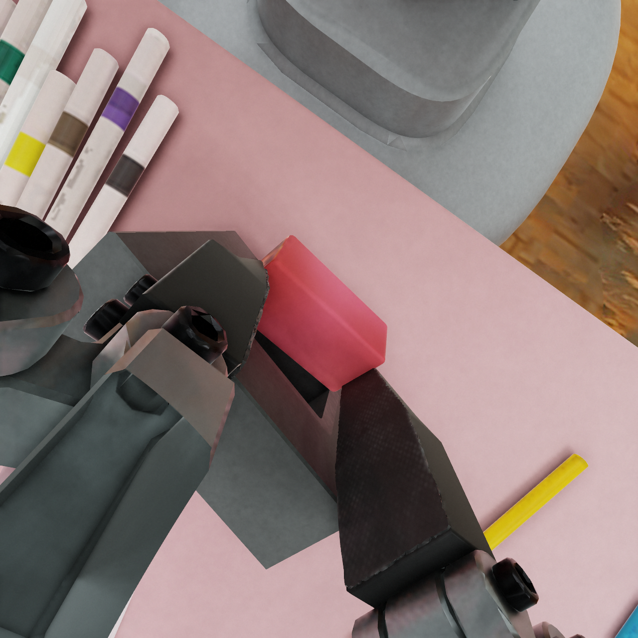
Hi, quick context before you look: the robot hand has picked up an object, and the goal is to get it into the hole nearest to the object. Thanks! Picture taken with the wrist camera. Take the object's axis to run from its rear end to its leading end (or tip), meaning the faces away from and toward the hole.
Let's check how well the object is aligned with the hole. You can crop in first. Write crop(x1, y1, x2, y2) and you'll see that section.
crop(120, 200, 390, 470)
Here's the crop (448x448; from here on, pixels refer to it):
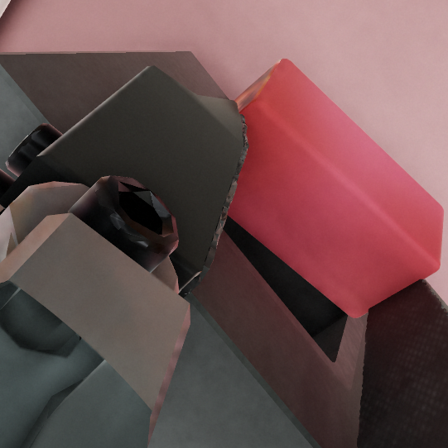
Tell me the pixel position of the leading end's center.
(280, 222)
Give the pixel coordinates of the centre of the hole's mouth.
(264, 238)
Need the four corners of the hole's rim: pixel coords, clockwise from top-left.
(155, 147), (203, 129), (349, 310), (334, 365)
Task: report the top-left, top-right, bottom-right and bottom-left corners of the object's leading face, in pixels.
(208, 123), (367, 262), (354, 323), (171, 173)
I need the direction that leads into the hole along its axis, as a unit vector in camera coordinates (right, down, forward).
[-0.77, 0.58, 0.26]
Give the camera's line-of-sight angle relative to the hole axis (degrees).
67.3 deg
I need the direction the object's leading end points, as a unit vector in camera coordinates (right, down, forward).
[-0.67, 0.50, 0.54]
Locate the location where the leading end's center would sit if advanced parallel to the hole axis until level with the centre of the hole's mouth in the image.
(262, 236)
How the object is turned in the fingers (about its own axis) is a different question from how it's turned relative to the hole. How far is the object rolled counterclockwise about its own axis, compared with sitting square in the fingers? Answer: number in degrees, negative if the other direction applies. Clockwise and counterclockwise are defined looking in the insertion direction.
-0.3
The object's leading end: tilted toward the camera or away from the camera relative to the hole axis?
Away
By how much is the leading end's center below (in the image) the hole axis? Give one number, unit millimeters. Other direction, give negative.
-0.4
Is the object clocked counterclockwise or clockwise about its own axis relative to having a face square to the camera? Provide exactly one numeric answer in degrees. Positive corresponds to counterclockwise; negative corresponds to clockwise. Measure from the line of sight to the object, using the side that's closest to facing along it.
19.3
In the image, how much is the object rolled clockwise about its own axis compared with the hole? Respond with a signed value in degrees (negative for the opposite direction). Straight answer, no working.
-14.5
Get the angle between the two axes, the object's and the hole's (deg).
17.3 deg
